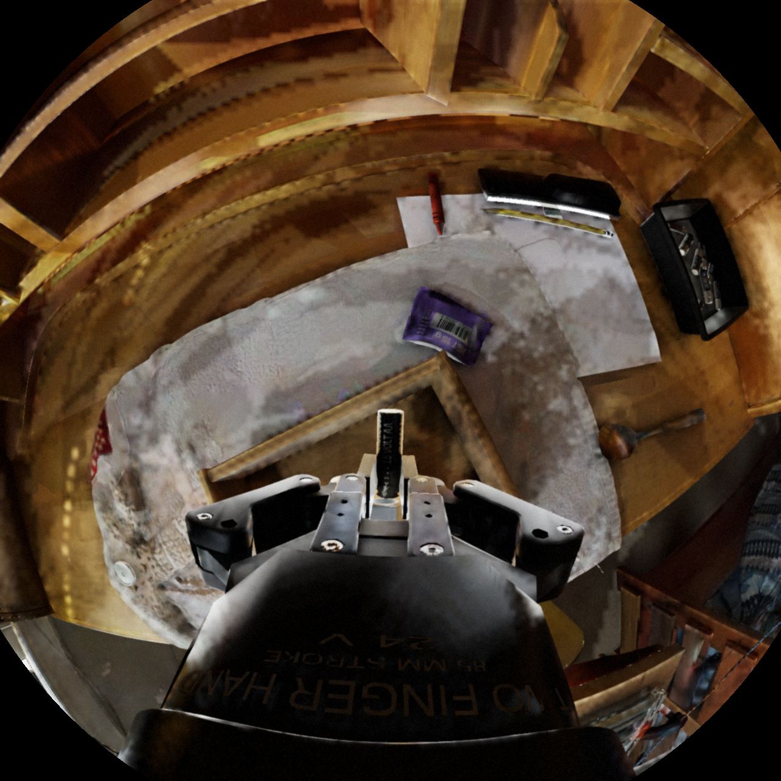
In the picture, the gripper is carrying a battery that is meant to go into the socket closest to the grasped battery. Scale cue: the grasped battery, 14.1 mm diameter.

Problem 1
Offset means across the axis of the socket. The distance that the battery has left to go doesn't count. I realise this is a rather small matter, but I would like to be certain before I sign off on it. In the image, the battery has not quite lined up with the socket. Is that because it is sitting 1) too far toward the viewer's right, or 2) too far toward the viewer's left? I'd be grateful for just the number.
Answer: 1

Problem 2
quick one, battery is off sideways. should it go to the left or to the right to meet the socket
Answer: to the left

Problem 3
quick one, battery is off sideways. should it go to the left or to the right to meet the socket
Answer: to the left

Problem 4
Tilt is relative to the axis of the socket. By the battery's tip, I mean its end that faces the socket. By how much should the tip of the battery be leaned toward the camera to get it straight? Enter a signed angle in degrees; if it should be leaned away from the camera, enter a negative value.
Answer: 15°

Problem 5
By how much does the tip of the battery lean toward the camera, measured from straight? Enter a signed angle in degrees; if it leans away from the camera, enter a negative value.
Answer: -15°

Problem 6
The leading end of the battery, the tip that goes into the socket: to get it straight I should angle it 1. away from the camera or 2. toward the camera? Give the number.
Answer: 2
